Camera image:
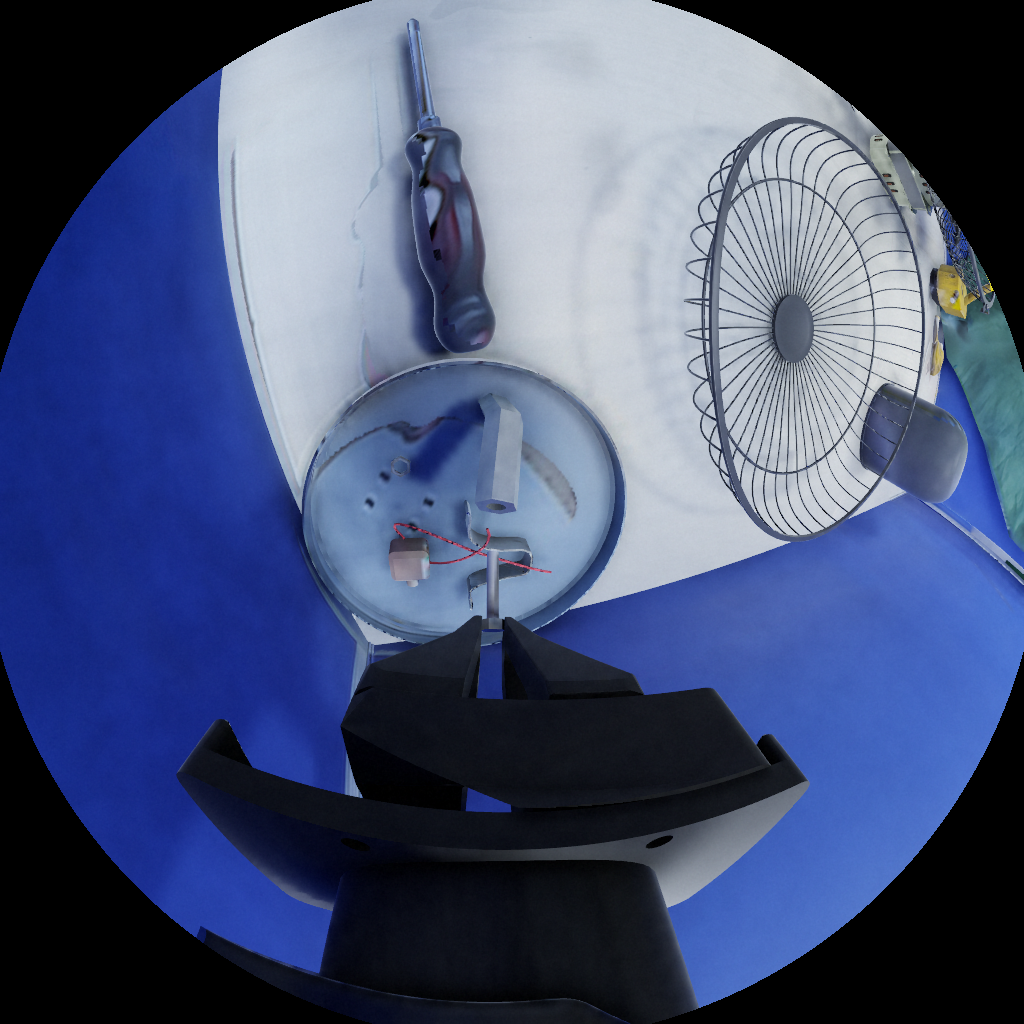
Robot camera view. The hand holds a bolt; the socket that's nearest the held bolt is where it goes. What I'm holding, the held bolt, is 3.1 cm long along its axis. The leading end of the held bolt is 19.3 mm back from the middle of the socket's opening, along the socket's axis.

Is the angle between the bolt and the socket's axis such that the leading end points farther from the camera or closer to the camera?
Farther

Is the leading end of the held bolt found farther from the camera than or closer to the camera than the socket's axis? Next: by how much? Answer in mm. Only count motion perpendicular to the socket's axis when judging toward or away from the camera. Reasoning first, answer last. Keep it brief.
Leading end at (492, 552), socket at (496, 507)
Gap along the axis ≈ 19.3 mm
Pushed straight in, it lands at (497, 507)
Its miss has a component of 0.2 px farther from the camera
Scale that way ≈ 0.82 px/mm
Offset = 0.2 / 0.82 = 0.2 mm
Answer: Farther, 0.2 mm

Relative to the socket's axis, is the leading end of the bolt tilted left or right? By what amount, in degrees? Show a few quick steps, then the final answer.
Leading end at (492, 552)
30 mm back along its center line: (492, 627)
If it were straight, that would be at (486, 628)
The difference has a component of 6.5 px right
At about 2.65 px/mm, that's 6.5 / 2.65 = 2.5 mm
Its back end leans asin(2.5 / 30) = 5° that way, so its leading end points left
Answer: Left, 5 degrees

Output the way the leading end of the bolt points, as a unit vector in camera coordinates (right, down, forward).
[-0.02, -0.90, 0.44]
